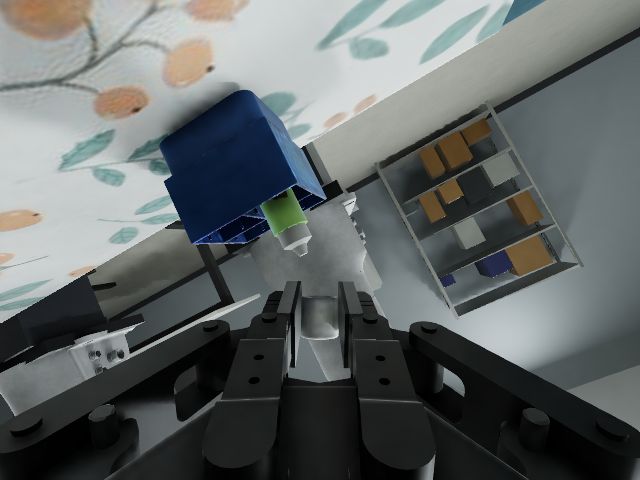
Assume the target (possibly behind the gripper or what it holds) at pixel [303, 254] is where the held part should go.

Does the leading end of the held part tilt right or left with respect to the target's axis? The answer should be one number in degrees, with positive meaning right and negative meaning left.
+26.8

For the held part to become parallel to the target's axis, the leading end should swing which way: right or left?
Left

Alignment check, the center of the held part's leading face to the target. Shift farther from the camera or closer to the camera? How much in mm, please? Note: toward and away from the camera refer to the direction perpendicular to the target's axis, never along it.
Hard to tell from this view: somewhere between 4.0 mm closer and 20.0 mm farther. I'd look again from closer, or from another side.
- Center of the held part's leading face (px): x=319, y=296
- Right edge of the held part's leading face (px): x=338, y=296
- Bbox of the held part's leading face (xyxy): [300, 295, 338, 297]
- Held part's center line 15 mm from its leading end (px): x=319, y=329
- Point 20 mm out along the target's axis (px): x=321, y=291
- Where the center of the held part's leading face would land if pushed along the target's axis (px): x=299, y=255
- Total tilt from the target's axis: 26.8 degrees
